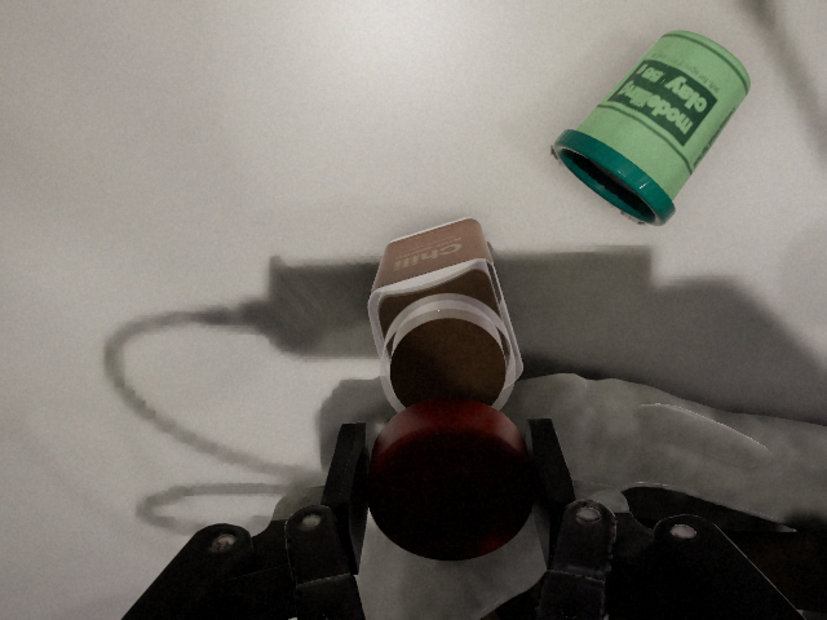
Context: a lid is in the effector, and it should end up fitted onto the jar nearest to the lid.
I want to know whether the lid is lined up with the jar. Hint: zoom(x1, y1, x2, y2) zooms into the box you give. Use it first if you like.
zoom(210, 220, 600, 610)
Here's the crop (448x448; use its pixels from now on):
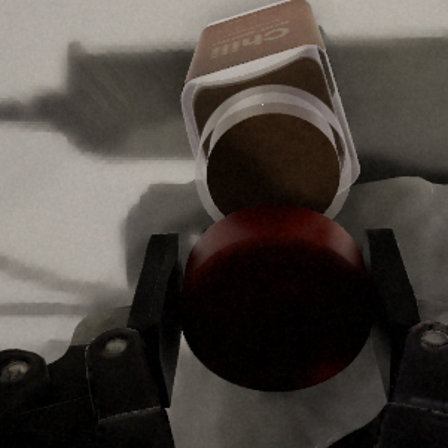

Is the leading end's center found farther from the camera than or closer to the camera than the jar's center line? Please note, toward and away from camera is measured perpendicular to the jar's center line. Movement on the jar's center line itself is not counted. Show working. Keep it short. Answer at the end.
Leading end at [274, 280], jar at [273, 176]
Gap along the axis ≈ 7.6 mm
Pushed straight on, it lands at [274, 264]
Its miss has a component of 88.7 px farther from the camera
Scale that way ≈ 3.61 px/mm
Offset = 88.7 / 3.61 = 24.6 mm
Answer: Farther

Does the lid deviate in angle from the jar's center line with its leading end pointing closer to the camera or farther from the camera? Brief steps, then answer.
If it were straight, the lid would be seen about 32° from end-on
It's seen about 36° from end-on
Its tail end leans 36 - 32 = 4° farther from the camera, so its leading end points closer to the camera
Answer: Closer

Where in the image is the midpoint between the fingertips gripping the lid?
[273, 258]

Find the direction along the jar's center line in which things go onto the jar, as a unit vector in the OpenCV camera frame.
[0.04, -0.31, 0.95]

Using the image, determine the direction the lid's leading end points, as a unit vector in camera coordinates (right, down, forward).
[0.04, -0.39, 0.92]

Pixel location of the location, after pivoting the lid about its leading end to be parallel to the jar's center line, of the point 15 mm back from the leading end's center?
[275, 316]

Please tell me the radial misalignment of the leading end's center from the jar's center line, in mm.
24.6 mm
